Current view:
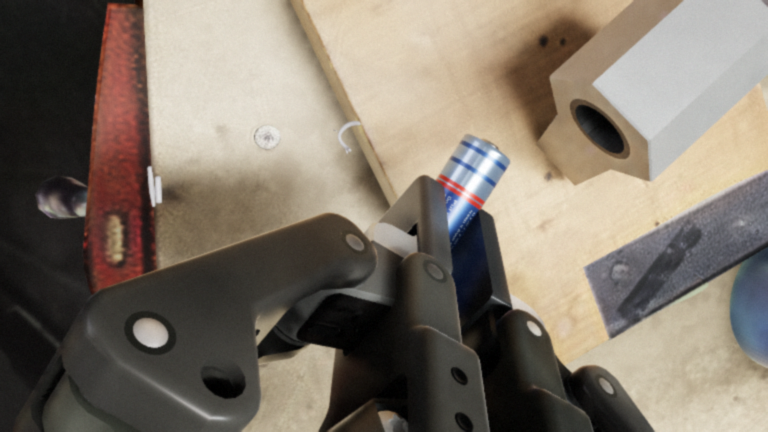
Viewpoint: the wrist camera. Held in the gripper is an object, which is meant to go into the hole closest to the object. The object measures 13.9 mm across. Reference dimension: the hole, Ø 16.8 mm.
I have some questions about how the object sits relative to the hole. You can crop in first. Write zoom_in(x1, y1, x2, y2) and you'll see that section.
zoom_in(340, 0, 640, 300)
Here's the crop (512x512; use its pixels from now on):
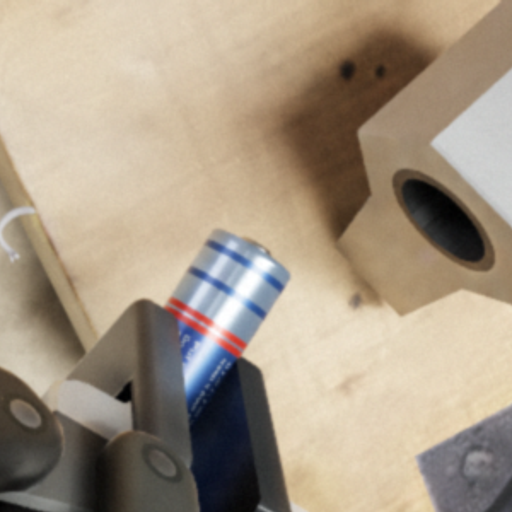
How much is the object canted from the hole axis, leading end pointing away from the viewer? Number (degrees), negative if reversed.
-8.2
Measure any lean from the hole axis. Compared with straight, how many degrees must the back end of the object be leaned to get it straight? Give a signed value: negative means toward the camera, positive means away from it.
-8.2°
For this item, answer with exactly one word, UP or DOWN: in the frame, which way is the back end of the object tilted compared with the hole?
DOWN
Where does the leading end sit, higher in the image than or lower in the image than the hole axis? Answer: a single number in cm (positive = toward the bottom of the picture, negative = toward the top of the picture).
-1.6
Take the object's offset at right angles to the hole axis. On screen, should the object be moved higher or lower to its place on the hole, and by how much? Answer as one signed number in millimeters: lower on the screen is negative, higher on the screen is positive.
-16 mm
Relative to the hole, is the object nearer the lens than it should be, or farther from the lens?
Nearer
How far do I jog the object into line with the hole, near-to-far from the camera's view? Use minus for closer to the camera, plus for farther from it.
+5 mm
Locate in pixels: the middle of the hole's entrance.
[442, 220]
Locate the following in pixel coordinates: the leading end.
[257, 244]
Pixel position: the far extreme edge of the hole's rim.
[425, 232]
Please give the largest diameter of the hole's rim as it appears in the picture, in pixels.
110 px
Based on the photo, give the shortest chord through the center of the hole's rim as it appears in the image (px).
42 px
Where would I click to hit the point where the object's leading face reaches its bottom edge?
[296, 268]
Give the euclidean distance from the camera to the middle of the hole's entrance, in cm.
19.0 cm
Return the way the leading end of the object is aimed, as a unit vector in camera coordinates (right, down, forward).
[0.53, -0.84, -0.05]
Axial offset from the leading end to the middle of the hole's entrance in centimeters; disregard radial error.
2.5 cm
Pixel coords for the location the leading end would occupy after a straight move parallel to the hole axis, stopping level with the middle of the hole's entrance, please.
[378, 135]
